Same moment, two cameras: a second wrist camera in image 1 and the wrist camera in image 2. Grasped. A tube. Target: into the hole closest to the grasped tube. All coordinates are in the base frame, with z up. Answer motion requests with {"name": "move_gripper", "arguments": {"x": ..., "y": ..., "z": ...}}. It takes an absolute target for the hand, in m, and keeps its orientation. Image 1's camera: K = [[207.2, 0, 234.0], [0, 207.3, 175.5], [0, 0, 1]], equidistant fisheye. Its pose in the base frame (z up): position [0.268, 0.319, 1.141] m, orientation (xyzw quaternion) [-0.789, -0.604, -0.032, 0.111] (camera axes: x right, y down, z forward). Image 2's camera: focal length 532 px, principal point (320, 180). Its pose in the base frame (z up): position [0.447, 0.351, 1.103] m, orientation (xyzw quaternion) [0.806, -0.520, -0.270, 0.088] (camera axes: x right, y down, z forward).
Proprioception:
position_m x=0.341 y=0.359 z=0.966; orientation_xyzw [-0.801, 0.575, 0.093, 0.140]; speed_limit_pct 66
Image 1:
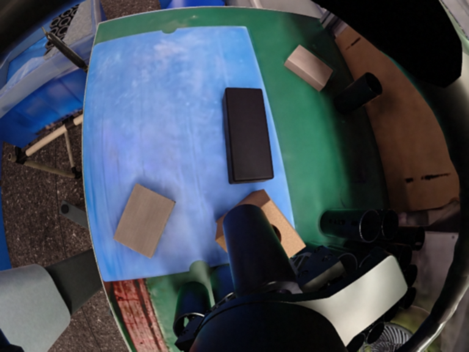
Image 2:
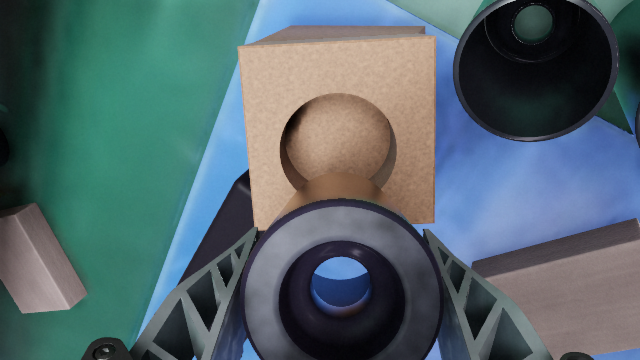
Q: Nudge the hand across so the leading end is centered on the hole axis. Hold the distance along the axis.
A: {"name": "move_gripper", "arguments": {"x": 0.372, "y": 0.373, "z": 0.961}}

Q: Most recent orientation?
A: [-0.801, 0.575, 0.093, 0.140]
